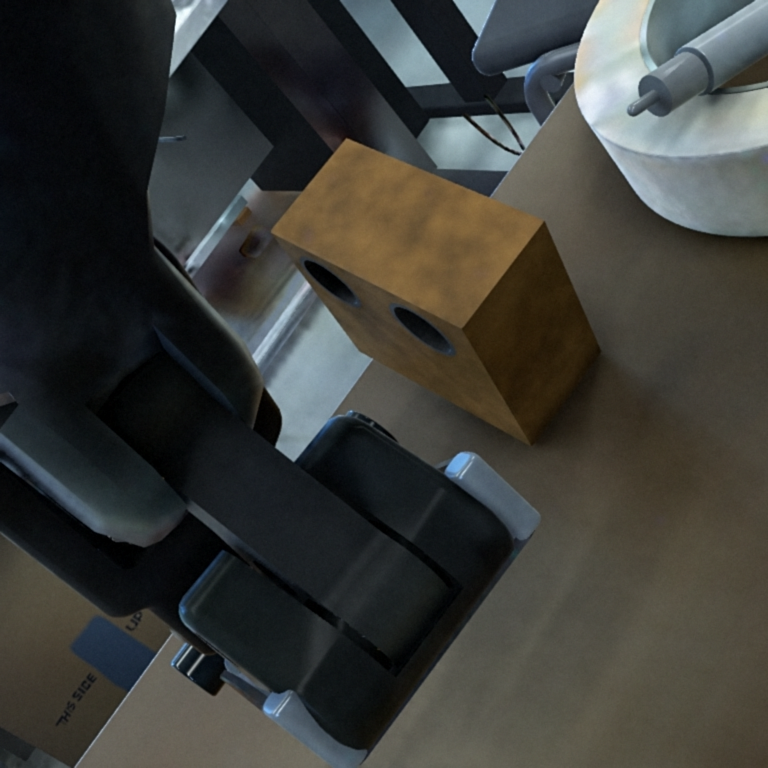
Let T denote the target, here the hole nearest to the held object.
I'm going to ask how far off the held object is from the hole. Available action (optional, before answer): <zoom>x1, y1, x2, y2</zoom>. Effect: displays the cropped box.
<zoom>300, 180, 570, 450</zoom>
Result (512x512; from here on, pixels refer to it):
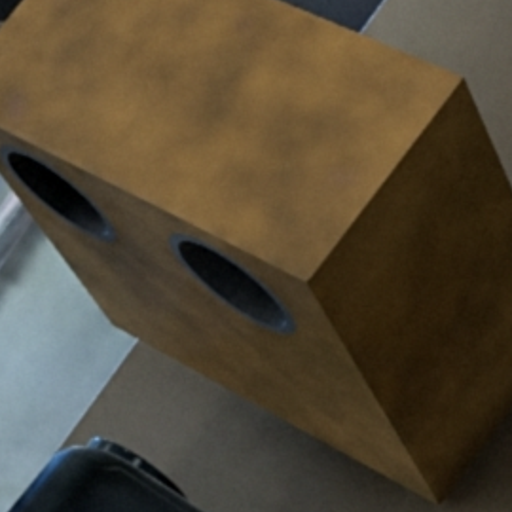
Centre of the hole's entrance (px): [232, 284]
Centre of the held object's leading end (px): [142, 474]
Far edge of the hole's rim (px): [222, 297]
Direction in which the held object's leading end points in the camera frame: [0.57, -0.78, 0.27]
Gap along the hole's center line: 22 mm
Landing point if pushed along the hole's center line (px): [277, 298]
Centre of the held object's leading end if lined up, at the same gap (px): [100, 455]

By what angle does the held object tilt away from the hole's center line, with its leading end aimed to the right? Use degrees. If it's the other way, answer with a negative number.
-1

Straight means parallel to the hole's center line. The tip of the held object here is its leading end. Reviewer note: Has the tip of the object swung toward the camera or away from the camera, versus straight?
The tip has swung 4° away from the camera.

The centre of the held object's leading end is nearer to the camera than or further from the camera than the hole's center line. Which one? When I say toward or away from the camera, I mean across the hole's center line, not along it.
Nearer
